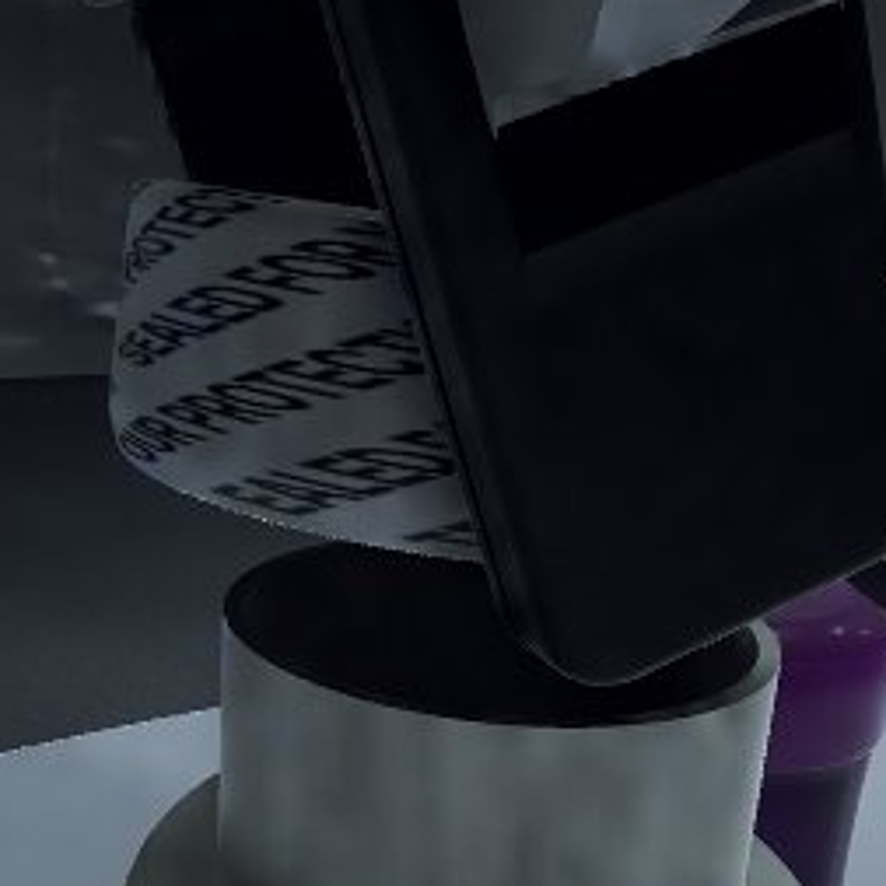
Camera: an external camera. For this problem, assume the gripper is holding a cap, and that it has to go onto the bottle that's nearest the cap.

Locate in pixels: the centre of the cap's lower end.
[410, 477]
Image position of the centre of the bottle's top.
[494, 610]
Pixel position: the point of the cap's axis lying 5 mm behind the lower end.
[423, 403]
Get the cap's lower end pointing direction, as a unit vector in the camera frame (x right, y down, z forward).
[-0.15, 0.95, 0.26]
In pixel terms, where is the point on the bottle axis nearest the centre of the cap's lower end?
[503, 509]
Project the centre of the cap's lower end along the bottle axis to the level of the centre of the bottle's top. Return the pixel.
[404, 571]
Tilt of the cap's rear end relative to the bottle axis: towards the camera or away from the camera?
Away
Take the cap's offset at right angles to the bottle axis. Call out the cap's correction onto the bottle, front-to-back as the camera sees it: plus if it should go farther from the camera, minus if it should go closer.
-6.6 mm
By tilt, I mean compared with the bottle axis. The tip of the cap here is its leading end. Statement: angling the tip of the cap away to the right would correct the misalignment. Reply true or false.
true
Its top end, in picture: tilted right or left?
right
